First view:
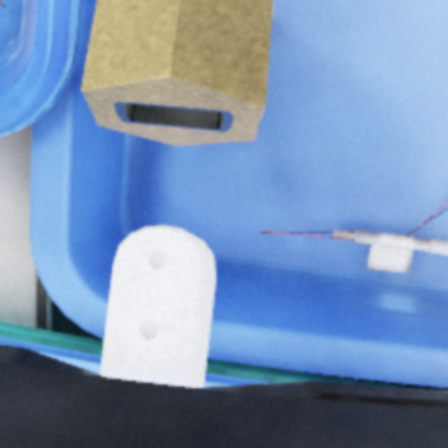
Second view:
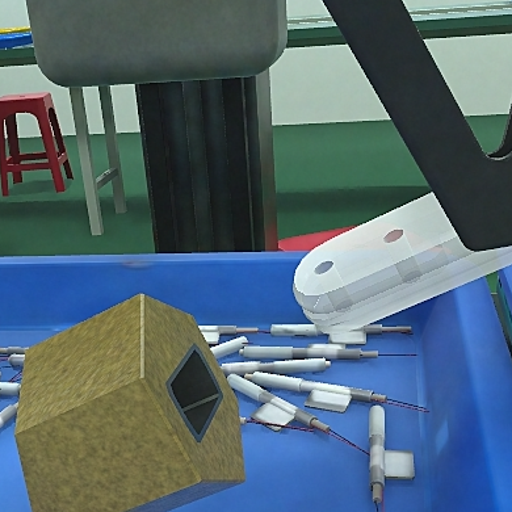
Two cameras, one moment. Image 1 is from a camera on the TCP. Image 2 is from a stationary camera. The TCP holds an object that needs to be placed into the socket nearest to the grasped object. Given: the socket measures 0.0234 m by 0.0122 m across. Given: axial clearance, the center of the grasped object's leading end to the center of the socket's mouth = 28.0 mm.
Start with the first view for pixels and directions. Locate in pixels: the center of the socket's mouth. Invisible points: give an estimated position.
(174, 117)
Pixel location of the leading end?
(170, 228)
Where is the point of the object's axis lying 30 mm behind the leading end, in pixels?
(153, 368)
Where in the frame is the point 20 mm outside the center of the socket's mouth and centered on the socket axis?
(164, 198)
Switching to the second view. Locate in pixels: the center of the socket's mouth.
(196, 390)
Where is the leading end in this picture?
(300, 302)
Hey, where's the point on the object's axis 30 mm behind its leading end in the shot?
(443, 239)
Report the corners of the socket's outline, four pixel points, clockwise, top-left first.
(195, 347), (220, 394), (197, 437), (169, 386)
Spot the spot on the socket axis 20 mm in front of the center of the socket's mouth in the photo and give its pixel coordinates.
(280, 354)
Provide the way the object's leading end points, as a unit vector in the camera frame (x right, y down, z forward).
[-0.88, 0.35, 0.33]
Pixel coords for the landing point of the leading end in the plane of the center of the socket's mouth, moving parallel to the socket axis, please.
(182, 355)
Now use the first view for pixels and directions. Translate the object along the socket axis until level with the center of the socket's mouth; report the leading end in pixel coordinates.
(184, 106)
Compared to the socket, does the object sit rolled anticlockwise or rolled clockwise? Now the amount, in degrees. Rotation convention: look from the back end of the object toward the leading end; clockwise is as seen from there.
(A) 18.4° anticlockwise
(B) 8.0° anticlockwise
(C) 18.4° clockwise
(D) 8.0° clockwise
A
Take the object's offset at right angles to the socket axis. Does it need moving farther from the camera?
Yes.
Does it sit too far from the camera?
No.
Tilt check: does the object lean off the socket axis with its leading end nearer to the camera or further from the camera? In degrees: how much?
Nearer, 0.4°
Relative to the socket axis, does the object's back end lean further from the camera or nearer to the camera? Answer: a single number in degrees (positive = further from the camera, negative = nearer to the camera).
+0.4
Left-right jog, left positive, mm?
2.0 mm
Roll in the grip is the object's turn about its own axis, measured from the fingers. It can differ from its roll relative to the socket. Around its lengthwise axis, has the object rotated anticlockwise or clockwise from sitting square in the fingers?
Anticlockwise
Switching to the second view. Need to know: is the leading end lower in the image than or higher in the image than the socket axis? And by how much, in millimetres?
Higher, 8.1 mm
